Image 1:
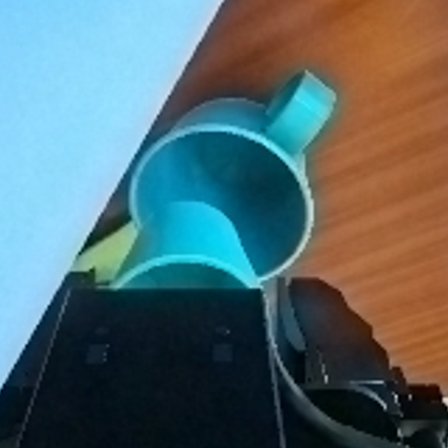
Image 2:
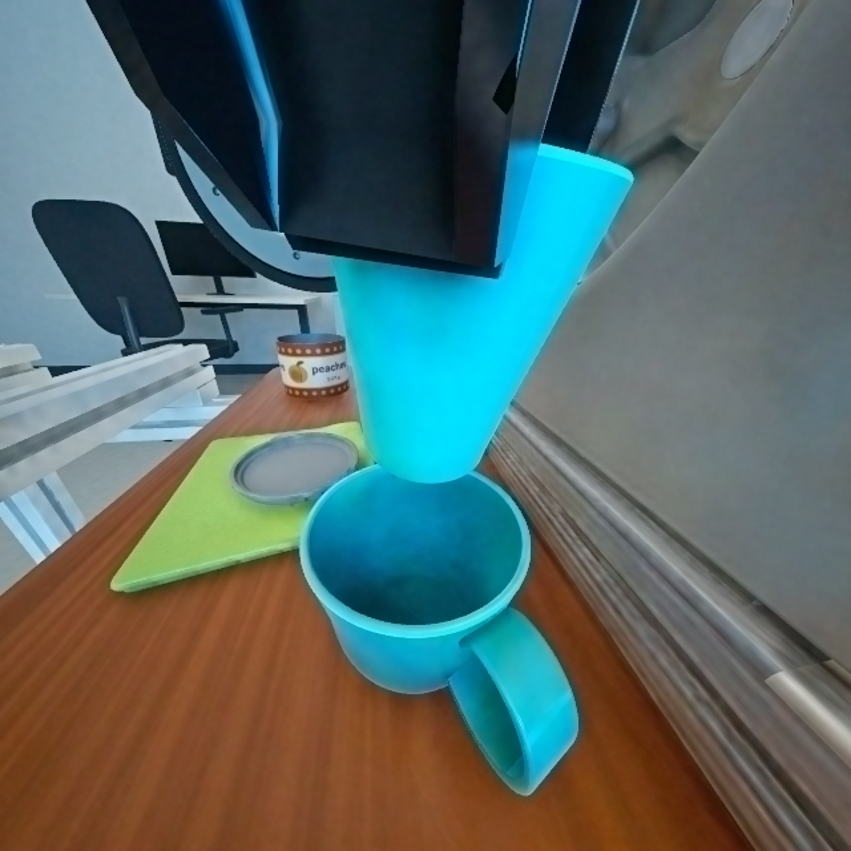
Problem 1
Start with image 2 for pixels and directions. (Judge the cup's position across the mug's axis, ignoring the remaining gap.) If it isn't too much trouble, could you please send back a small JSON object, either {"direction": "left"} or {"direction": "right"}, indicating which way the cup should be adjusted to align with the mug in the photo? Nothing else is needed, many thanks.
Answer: {"direction": "left"}

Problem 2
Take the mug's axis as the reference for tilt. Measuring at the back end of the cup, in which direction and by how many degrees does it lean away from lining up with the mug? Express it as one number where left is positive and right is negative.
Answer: -6°

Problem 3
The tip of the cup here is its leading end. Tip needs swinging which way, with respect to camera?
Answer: Toward the camera.

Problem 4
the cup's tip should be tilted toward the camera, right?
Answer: yes

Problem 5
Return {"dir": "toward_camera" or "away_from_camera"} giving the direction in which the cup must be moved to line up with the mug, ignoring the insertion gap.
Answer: {"dir": "toward_camera"}

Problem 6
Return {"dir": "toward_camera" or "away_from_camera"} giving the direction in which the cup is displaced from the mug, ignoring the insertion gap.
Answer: {"dir": "away_from_camera"}

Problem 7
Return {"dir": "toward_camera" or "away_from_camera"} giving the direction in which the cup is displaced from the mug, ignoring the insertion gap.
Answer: {"dir": "away_from_camera"}
